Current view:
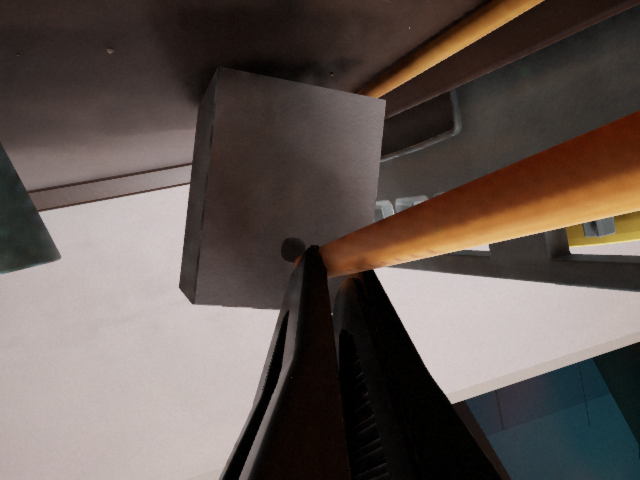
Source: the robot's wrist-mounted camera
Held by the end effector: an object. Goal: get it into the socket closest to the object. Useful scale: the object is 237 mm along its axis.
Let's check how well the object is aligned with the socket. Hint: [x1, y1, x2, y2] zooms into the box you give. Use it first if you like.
[220, 200, 350, 330]
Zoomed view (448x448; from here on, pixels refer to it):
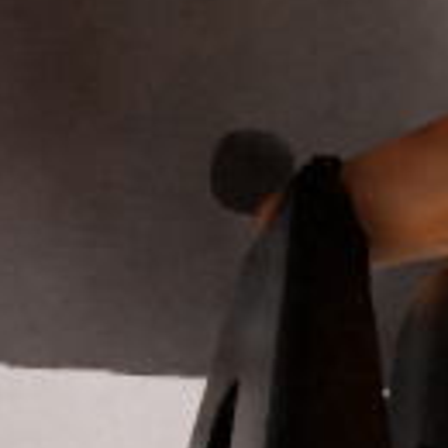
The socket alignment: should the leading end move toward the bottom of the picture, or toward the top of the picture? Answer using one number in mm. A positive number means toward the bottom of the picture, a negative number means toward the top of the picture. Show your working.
Leading end at (294, 237), socket at (252, 172)
Gap along the axis ≈ 32.3 mm
Pushed straight in, it lands at (194, 217)
Its miss has a component of 44.1 px toward the bottom of the picture
Scale that way ≈ 10.67 px/mm
Offset = 44.1 / 10.67 = 4.1 mm
Answer: -4.1
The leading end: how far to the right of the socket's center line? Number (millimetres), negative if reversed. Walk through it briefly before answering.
Leading end at (294, 237), socket at (252, 172)
Gap along the axis ≈ 32.3 mm
Pushed straight in, it lands at (194, 217)
Its miss has a component of 58.5 px to the left
Scale that way ≈ 10.35 px/mm
Offset = 58.5 / 10.35 = 5.7 mm
Answer: -5.7
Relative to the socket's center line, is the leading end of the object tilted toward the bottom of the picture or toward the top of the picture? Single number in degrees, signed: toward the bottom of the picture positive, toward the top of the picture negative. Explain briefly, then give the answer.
Leading end at (294, 237)
20 mm back along its center line: (369, 213)
If it were straight, that would be at (380, 254)
The difference has a component of 41.0 px toward the top of the picture
At about 14.86 px/mm, that's 41.0 / 14.86 = 2.8 mm
Its rear end leans asin(2.8 / 20) = 8° that way, so its leading end points toward the bottom of the picture
Answer: 8
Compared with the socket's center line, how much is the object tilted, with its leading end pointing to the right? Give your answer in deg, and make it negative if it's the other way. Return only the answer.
2
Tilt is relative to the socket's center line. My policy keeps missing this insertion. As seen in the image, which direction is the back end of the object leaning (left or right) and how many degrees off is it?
Left, 2 degrees
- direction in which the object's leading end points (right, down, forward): [-0.28, 0.13, 0.95]
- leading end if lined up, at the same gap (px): (363, 182)
